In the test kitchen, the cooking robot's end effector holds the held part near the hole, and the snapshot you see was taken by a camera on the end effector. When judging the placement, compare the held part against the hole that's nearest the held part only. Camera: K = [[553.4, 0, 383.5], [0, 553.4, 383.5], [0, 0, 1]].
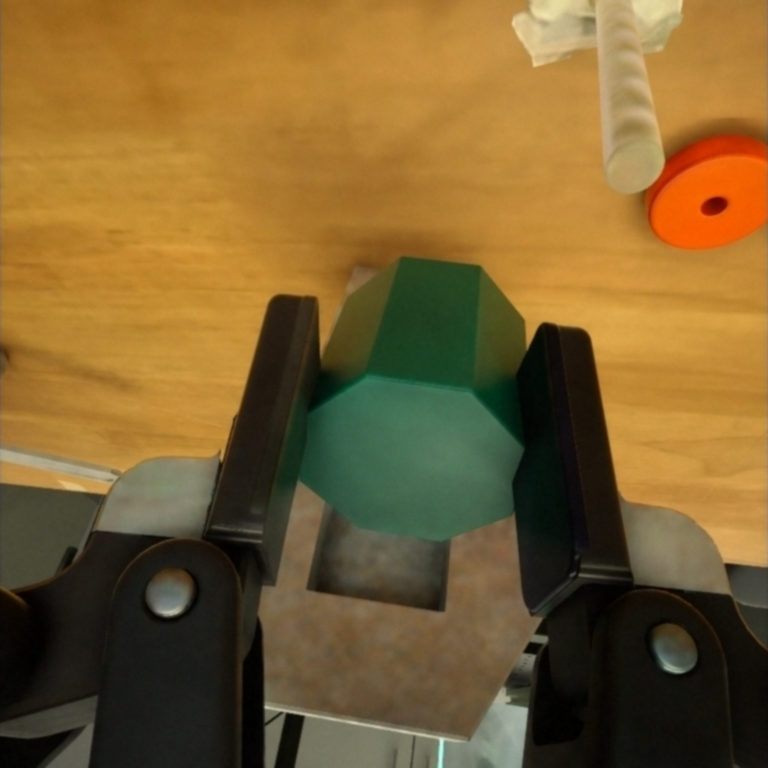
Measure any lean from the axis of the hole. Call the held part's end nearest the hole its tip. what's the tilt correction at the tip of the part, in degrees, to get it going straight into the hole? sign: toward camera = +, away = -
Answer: -17°

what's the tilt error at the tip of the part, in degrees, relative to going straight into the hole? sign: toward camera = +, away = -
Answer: +17°

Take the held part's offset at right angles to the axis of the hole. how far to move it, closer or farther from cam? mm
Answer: farther, 3.8 mm

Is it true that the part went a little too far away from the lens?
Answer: No

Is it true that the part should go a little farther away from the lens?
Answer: Yes

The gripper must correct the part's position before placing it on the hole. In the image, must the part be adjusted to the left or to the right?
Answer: To the left

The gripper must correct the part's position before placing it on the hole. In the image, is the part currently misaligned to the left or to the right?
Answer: To the right

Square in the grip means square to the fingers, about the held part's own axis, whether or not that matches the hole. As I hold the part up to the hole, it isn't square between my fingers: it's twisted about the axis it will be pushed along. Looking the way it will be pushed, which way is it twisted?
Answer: Clockwise
